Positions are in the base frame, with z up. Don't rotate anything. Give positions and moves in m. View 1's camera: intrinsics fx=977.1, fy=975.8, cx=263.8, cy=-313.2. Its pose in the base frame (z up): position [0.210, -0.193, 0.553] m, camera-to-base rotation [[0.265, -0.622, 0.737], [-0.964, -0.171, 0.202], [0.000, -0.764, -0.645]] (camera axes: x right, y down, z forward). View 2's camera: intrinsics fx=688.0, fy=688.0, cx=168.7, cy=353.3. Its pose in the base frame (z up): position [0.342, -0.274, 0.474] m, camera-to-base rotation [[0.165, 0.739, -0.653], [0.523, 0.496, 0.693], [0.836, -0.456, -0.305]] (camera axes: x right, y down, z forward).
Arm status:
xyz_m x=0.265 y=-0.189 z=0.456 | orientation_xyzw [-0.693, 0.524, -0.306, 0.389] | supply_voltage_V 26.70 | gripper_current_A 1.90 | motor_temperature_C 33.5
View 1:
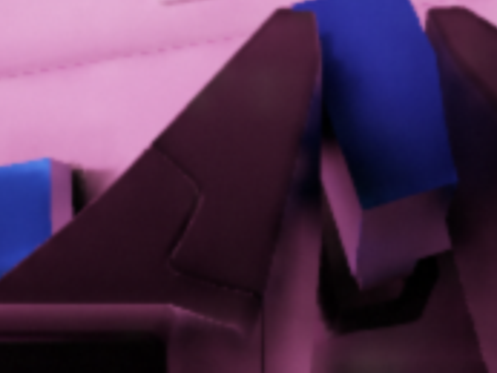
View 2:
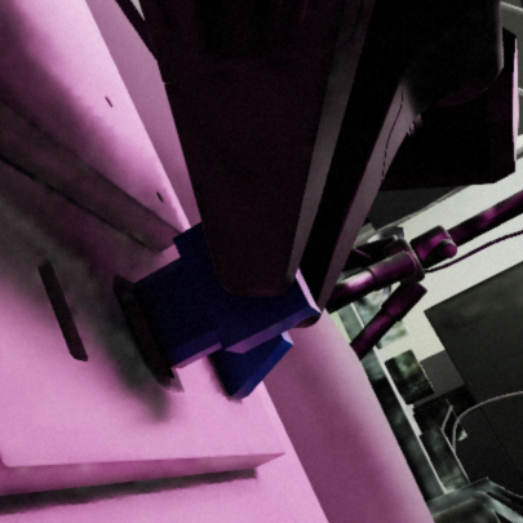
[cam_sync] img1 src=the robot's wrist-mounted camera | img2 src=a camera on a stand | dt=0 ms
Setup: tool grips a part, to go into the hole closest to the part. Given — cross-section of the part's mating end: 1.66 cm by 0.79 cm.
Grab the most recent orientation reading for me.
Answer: [-0.693, 0.524, -0.306, 0.389]

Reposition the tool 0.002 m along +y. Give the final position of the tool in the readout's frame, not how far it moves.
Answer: x=0.265 y=-0.187 z=0.456

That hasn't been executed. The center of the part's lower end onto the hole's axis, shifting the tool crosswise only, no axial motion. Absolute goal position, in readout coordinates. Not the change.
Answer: x=0.265 y=-0.188 z=0.456
